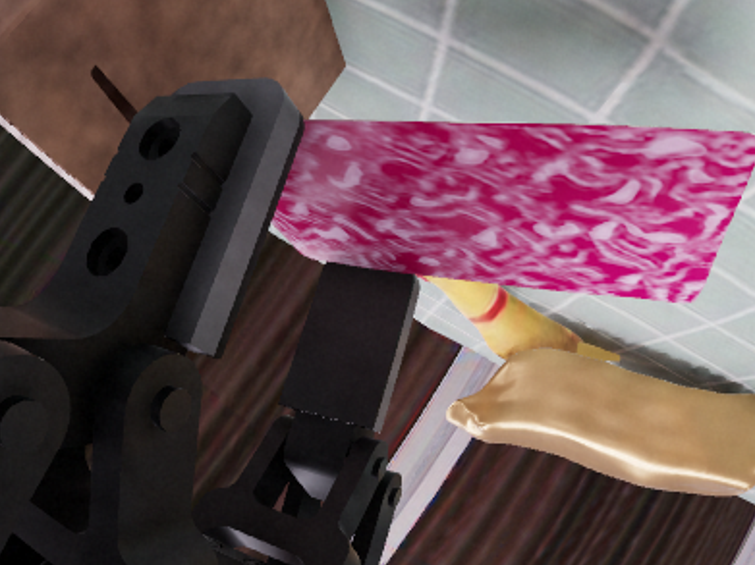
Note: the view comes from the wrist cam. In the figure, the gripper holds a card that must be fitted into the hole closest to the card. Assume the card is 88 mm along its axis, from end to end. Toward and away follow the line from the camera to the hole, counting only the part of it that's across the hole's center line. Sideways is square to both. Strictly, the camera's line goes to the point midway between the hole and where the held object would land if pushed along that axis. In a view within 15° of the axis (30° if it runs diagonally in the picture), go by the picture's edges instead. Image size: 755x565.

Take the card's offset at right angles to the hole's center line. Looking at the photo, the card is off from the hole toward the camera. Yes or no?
Yes
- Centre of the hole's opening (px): [160, 145]
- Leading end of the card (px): [247, 200]
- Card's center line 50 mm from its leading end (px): [500, 227]
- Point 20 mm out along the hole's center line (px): [218, 178]
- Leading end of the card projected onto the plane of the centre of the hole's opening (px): [141, 140]
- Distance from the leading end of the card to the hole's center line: 7 mm
